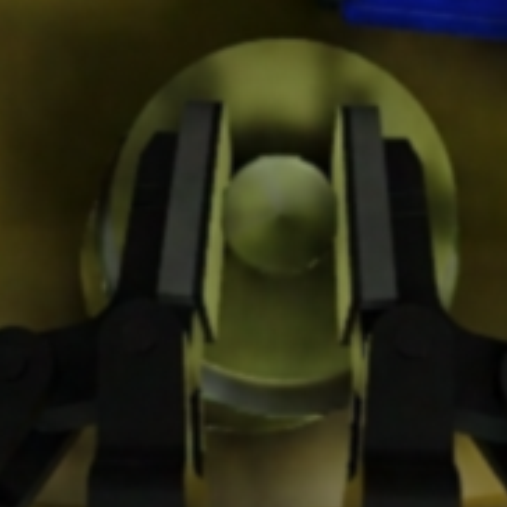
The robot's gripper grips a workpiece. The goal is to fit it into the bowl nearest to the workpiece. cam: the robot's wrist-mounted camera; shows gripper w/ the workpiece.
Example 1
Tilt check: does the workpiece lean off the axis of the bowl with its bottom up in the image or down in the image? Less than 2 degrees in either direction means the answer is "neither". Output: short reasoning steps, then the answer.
Bottom at [283, 210]
20 mm back along its center line: [280, 213]
If it were straight, that would be at [304, 178]
The difference has a component of 33.8 px down in the image
At about 5.02 px/mm, that's 33.8 / 5.02 = 6.7 mm
Its top leans asin(6.7 / 20) = 20° that way, so its bottom points up in the image
=> up
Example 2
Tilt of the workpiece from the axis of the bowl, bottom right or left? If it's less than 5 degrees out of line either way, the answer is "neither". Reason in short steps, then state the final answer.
Bottom at [283, 210]
20 mm back along its center line: [280, 213]
If it were straight, that would be at [304, 178]
The difference has a component of 21.4 px left
At about 5.27 px/mm, that's 21.4 / 5.27 = 4.1 mm
Its top leans asin(4.1 / 20) = 12° that way, so its bottom points right
=> right
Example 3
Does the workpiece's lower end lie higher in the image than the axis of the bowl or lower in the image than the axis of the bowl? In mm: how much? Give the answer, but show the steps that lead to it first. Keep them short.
Bottom at [283, 210], bowl at [282, 228]
Gap along the axis ≈ 18.2 mm
Pushed straight in, it lands at [267, 233]
Its miss has a component of 5.8 px down in the image
Scale that way ≈ 4.01 px/mm
Offset = 5.8 / 4.01 = 1.4 mm
=> 1.4 mm lower
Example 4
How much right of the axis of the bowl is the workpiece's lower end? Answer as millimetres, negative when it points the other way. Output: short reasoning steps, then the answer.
Bottom at [283, 210], bowl at [282, 228]
Gap along the axis ≈ 18.2 mm
Pushed straight in, it lands at [267, 233]
Its miss has a component of 14.7 px left
Scale that way ≈ 4.17 px/mm
Offset = 14.7 / 4.17 = 3.5 mm
=> -3.5
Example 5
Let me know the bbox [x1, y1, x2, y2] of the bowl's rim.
[106, 74, 443, 402]
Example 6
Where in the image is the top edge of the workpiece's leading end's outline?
[286, 38]
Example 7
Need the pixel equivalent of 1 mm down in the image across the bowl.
4.0
